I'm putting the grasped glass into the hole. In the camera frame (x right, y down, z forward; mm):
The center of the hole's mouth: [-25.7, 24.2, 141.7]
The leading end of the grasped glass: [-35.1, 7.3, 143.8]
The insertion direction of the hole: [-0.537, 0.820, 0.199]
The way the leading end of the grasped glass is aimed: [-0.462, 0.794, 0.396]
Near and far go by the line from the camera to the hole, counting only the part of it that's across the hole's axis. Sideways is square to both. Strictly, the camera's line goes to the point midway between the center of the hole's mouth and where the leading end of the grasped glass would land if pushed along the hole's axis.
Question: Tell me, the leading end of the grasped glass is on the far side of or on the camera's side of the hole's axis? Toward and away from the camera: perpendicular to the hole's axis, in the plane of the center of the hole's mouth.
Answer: far side

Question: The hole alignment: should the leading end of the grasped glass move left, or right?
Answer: right

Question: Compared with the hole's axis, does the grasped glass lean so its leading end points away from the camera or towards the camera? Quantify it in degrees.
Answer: 11° away

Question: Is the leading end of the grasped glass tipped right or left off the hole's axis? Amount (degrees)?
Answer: 4° right
